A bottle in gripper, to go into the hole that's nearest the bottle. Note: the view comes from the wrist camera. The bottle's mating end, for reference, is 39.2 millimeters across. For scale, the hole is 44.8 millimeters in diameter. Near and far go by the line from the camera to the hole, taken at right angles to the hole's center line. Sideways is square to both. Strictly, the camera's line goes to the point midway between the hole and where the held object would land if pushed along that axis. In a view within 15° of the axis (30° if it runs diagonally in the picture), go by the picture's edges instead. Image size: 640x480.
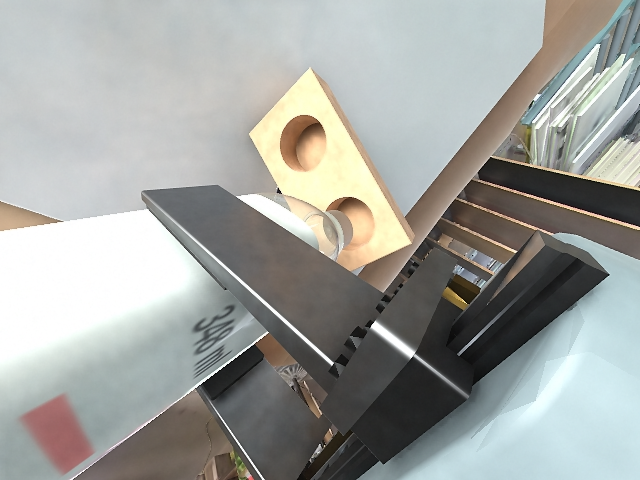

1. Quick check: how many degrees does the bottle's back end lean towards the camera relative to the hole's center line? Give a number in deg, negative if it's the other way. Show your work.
Leading end at [335, 229]
50 mm back along its center line: [294, 247]
If it were straight, that would be at [305, 243]
The difference has a component of 12.6 px farther from the camera
At about 1.3 px/mm, that's 12.6 / 1.3 = 9.7 mm
Its back end leans asin(9.7 / 50) = 11° that way, so its leading end points closer to the camera
Answer: -11
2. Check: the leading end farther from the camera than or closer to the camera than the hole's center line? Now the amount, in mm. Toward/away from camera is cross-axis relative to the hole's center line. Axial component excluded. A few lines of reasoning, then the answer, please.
Leading end at [335, 229], hole at [347, 224]
Gap along the axis ≈ 6.0 mm
Pushed straight in, it lands at [338, 228]
Its miss has a component of 10.3 px farther from the camera
Scale that way ≈ 1.12 px/mm
Offset = 10.3 / 1.12 = 9.2 mm
Answer: Farther, 9.2 mm
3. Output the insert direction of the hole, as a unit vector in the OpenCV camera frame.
[0.43, -0.21, 0.88]
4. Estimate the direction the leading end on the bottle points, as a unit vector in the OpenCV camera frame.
[0.59, -0.26, 0.77]
